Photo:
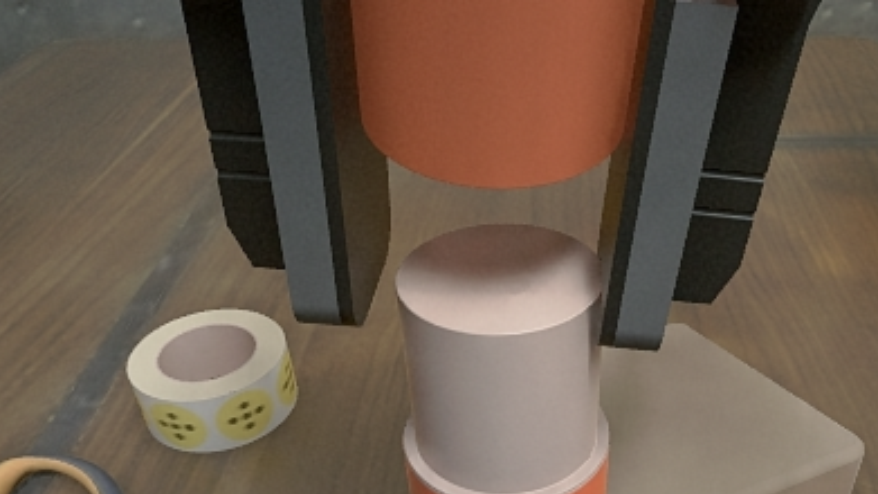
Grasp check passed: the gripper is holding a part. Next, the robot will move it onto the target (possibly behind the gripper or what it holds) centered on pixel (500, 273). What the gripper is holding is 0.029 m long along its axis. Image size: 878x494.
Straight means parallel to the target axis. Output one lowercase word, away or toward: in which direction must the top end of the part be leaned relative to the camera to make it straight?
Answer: away
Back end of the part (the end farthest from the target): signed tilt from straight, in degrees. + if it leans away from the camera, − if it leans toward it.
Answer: -8.9°
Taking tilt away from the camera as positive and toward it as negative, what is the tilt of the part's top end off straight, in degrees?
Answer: -8.9°
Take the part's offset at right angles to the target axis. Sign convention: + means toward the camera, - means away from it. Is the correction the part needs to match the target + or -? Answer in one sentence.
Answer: The correction is +.
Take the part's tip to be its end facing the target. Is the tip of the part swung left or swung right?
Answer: It's swung left.
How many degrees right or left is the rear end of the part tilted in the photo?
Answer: 3.7° right.
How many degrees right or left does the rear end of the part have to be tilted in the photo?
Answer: 3.7° left.
